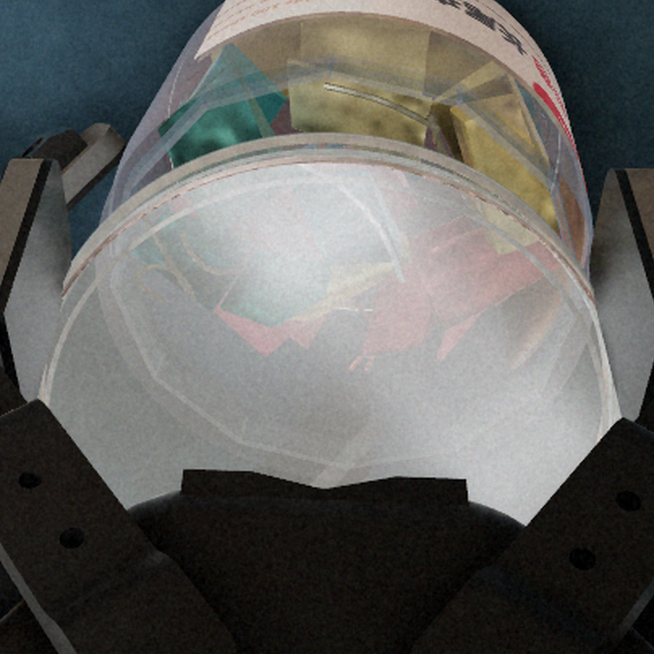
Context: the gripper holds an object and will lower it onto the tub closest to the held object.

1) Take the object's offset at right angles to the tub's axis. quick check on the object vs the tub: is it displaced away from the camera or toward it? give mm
away from the camera, 3.9 mm

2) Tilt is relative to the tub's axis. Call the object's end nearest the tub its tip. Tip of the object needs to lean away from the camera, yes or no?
No

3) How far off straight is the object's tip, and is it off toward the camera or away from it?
9.6°, away from the camera

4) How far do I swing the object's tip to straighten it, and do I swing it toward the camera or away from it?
9.6°, toward the camera

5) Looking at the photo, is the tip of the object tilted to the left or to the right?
To the left.
